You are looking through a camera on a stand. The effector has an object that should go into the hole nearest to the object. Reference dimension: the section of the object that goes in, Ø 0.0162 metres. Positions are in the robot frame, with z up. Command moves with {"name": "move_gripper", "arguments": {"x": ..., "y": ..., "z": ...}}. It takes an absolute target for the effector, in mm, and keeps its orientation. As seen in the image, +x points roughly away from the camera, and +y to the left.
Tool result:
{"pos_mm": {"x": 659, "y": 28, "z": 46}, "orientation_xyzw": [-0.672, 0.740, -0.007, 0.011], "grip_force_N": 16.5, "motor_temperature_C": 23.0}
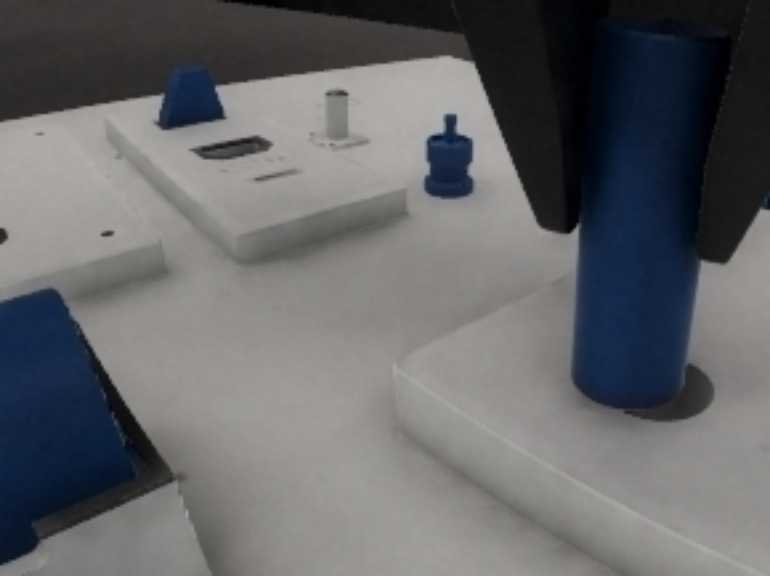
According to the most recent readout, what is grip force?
16.5 N
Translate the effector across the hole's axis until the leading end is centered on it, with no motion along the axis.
{"name": "move_gripper", "arguments": {"x": 661, "y": 24, "z": 46}}
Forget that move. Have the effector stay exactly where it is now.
{"name": "move_gripper", "arguments": {"x": 659, "y": 28, "z": 46}}
